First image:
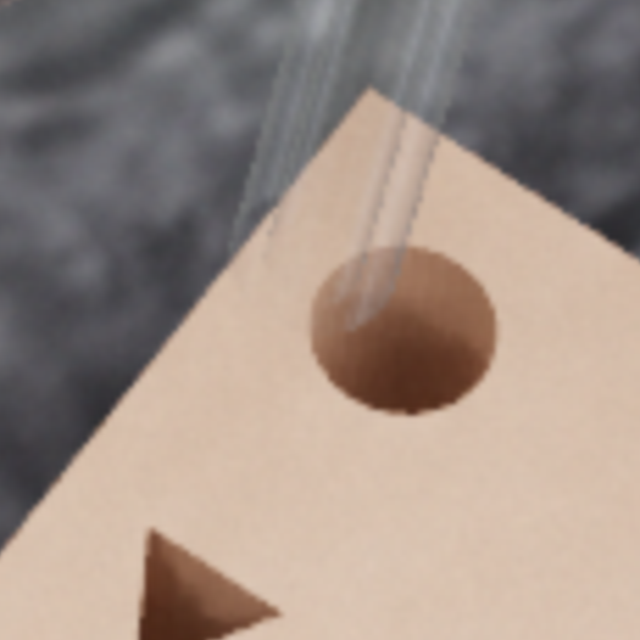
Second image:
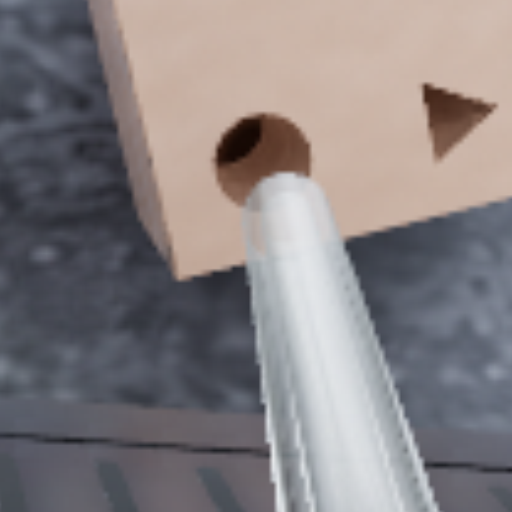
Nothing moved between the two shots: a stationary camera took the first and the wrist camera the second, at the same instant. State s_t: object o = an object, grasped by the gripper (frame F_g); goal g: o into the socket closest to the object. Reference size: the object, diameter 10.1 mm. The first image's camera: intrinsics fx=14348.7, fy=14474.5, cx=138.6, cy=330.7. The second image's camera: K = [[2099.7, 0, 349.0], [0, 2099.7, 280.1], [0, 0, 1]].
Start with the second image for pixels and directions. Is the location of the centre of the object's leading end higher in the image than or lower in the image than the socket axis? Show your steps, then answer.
Leading end at (286, 217), socket at (263, 163)
Gap along the axis ≈ 2.9 mm
Pushed straight in, it lands at (282, 213)
Its miss has a component of 50.8 px down in the image
Scale that way ≈ 8.63 px/mm
Offset = 50.8 / 8.63 = 5.9 mm
Final answer: Lower

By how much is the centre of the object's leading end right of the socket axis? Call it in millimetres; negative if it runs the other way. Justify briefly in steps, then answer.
Leading end at (286, 217), socket at (263, 163)
Gap along the axis ≈ 2.9 mm
Pushed straight in, it lands at (282, 213)
Its miss has a component of 18.8 px right
Scale that way ≈ 8.63 px/mm
Offset = 18.8 / 8.63 = 2.2 mm
Final answer: 2.2

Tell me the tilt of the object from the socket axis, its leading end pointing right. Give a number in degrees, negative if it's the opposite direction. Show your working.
Leading end at (286, 217)
50 mm back along its center line: (311, 322)
If it were straight, that would be at (384, 316)
The difference has a component of 72.2 px left
At about 10.84 px/mm, that's 72.2 / 10.84 = 6.7 mm
Its tail end leans asin(6.7 / 50) = 8° that way, so its leading end points right
Final answer: 8

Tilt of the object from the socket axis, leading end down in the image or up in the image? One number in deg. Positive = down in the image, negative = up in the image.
0

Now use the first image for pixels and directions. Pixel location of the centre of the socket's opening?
(403, 330)

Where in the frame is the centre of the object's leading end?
(312, 263)

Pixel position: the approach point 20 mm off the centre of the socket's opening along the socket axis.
(428, 169)

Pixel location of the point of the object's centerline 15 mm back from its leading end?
(353, 122)

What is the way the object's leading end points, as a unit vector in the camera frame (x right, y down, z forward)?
[-0.15, 0.54, 0.83]

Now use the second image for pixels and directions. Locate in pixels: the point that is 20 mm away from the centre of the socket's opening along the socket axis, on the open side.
(295, 192)

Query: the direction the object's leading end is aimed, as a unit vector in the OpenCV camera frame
[-0.07, -0.22, 0.97]

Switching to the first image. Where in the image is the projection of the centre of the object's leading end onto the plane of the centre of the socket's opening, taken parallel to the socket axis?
(309, 286)
